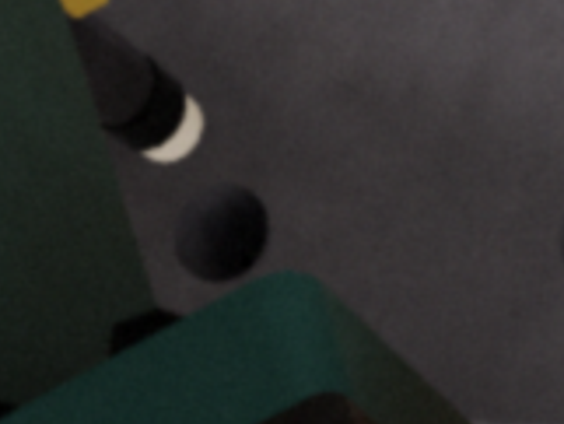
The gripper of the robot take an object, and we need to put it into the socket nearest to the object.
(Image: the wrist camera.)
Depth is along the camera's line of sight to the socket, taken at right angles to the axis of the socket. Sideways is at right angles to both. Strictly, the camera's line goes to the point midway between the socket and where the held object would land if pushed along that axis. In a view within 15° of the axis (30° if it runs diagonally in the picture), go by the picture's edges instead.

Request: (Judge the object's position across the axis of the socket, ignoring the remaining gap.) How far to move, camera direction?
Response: 3.6 mm toward the camera.

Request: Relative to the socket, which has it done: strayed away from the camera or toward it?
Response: away

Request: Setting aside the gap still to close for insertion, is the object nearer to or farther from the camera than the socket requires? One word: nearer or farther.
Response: farther

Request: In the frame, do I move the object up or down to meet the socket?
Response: down
